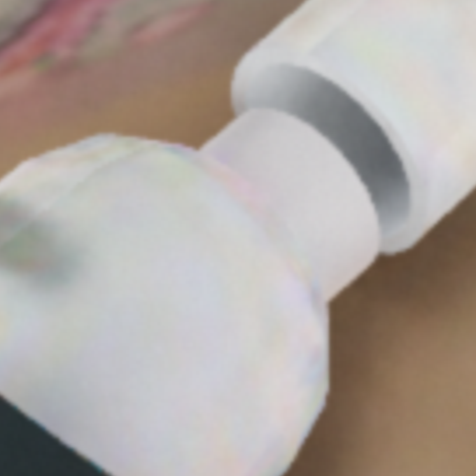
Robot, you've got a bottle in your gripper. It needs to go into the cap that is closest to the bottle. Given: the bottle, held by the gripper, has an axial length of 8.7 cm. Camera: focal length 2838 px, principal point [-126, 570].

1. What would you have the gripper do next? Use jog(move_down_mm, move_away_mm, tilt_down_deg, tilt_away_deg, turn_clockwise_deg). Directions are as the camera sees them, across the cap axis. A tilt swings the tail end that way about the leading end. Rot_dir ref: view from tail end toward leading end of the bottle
jog(-1.0, -1.3, 2, 1, 0)
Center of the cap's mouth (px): [327, 152]
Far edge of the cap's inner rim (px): [287, 188]
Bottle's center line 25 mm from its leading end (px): [81, 379]
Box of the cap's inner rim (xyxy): [245, 62, 411, 239]
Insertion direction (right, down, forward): [0.70, -0.64, 0.31]
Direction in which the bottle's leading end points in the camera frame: [0.72, -0.61, 0.33]
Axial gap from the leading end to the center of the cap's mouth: 3.1 mm
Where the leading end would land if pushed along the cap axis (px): [330, 167]
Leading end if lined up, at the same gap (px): [300, 176]
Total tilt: 2°
